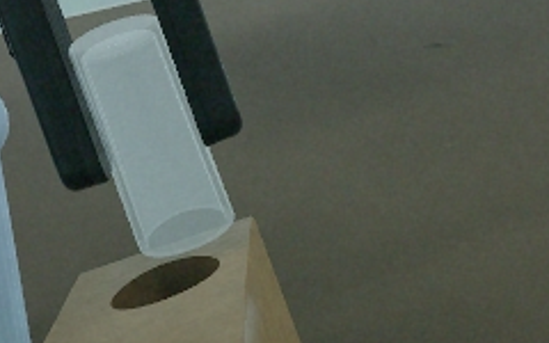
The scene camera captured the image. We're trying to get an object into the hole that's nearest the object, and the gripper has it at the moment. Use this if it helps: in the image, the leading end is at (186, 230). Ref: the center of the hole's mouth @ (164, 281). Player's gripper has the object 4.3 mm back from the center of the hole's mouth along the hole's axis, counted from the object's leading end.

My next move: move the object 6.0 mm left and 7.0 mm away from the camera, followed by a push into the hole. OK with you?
No. That move goes the wrong way. Swing the object's tail end 10 degrees away from the camera, pivoting on its leading end. Move the object 6.0 mm left and 7.0 mm towards the camera. Then push it straight in.
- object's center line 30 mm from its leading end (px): (122, 58)
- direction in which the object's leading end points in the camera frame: [0.31, 0.90, 0.31]
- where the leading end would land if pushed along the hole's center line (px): (195, 254)
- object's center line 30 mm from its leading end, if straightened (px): (118, 53)
